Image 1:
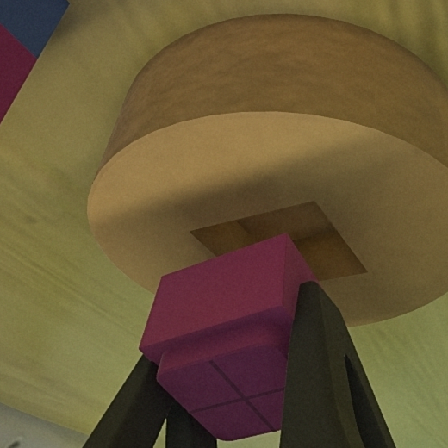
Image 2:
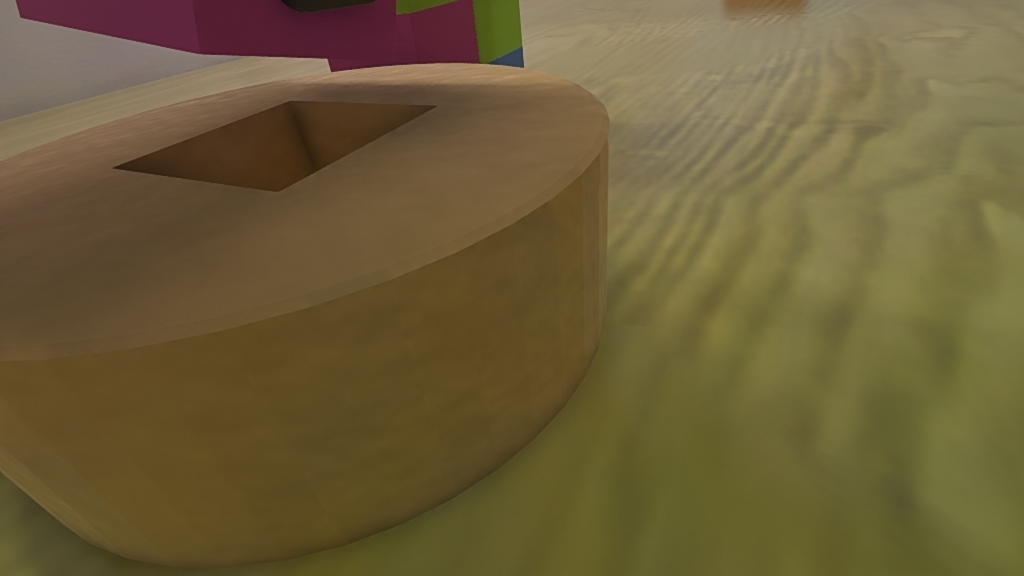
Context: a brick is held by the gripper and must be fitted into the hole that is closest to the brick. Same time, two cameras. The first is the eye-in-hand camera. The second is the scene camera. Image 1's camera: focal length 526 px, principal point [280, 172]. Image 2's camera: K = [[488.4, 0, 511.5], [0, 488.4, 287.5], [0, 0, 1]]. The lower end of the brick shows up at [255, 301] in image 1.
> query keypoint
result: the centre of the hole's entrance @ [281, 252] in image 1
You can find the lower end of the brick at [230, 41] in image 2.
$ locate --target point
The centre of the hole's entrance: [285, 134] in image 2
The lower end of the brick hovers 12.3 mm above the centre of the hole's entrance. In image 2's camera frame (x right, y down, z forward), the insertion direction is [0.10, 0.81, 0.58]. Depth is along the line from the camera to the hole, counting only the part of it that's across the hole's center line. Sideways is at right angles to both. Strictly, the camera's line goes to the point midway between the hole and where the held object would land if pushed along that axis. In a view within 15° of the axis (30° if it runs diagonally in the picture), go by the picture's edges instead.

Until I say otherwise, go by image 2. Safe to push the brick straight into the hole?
No. Tilt the brick's tail end 15.3° left, pivoting on its leading end. Shift the brick 3 mm right and 5 mm toward the camera. Then slide it straight in.
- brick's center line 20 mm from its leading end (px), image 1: [246, 378]
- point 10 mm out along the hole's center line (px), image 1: [278, 290]
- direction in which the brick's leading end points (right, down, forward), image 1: [0.05, -0.57, 0.82]
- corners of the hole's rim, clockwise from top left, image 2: [110, 168], [290, 100], [438, 105], [278, 192]
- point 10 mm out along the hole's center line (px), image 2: [258, 61]
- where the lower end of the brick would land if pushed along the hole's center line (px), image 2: [264, 131]
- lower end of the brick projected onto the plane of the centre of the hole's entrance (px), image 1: [261, 255]
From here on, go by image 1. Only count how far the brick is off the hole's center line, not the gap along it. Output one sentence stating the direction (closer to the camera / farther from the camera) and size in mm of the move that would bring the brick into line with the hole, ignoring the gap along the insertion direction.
Move it 2 mm closer to the camera.
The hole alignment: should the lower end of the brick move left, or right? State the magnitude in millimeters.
right, 5 mm
